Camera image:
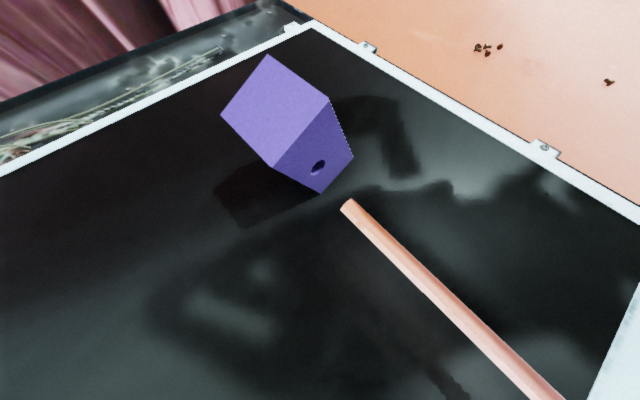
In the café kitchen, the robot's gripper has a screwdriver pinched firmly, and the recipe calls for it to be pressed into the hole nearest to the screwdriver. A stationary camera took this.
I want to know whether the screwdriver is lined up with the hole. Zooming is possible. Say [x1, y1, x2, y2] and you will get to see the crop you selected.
[270, 110, 440, 280]
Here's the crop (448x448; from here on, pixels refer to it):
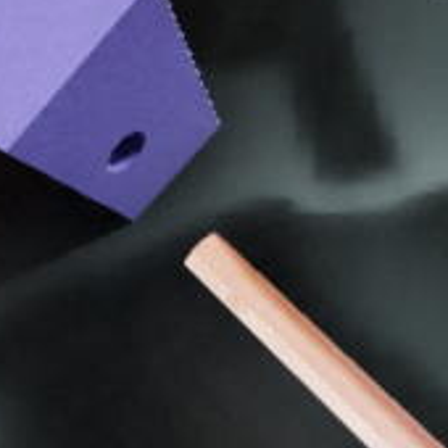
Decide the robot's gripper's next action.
Move the screwdriver 2.9 mm up in the image and 2.9 mm farther from the camera. Then slide it straight in.
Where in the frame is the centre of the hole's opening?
(126, 152)
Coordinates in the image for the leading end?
(200, 248)
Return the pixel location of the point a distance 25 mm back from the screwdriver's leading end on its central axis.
(345, 390)
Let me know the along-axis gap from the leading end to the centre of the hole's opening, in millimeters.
19.3 mm
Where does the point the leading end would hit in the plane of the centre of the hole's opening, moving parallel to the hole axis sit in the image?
(107, 161)
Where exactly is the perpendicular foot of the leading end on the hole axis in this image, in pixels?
(217, 236)
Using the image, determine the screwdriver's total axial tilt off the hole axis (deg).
2 deg
